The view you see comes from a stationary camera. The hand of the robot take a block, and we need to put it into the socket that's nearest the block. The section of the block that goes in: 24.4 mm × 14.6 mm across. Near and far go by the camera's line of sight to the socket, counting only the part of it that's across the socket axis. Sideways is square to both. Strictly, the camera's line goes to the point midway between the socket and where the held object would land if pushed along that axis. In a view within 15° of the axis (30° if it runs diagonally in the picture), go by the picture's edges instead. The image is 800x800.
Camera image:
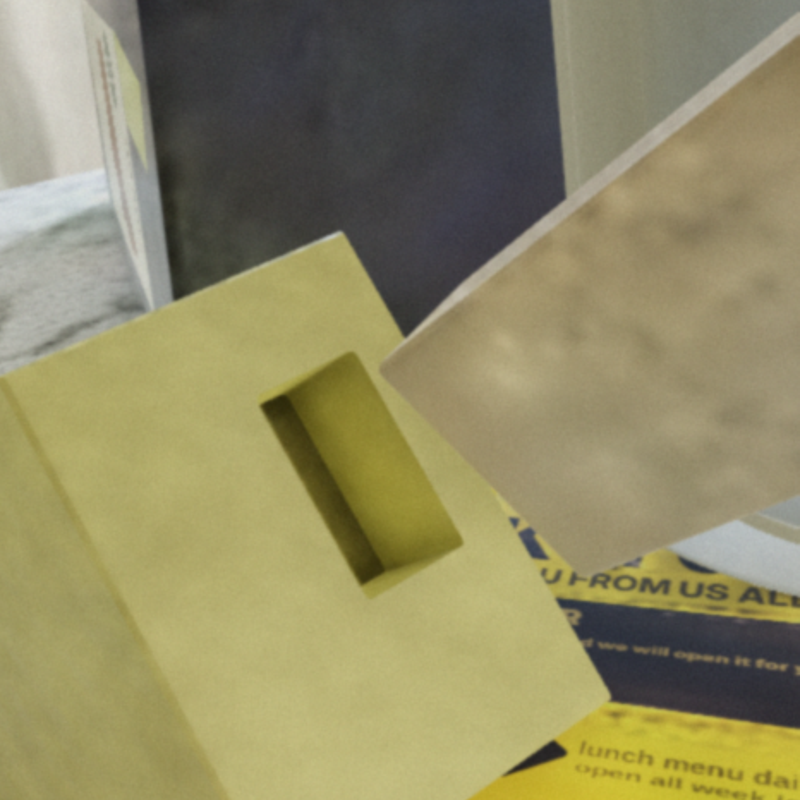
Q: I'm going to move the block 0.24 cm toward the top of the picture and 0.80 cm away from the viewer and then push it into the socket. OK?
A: No. Swing the block's rear end 5 degrees toward the bottom of the picture and 3 degrees away from the viewer, pivoting on its leading end. Roll it 14 degrees clockwise, as seen from its rear end. Then make that move, and slide it straight in.
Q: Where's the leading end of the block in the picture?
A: (519, 425)
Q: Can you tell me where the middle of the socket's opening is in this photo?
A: (360, 471)
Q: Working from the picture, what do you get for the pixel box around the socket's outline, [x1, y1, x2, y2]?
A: [254, 349, 465, 601]
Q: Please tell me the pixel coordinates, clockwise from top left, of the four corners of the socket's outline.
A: (254, 396), (353, 349), (465, 544), (368, 601)
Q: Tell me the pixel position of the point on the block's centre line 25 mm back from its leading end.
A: (758, 285)
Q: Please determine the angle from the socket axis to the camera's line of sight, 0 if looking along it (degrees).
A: 40 degrees
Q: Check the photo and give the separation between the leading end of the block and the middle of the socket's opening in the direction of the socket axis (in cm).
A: 3.02 cm
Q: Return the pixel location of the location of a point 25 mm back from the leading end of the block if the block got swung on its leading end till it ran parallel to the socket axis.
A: (786, 306)
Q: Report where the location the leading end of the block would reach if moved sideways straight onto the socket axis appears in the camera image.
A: (568, 372)
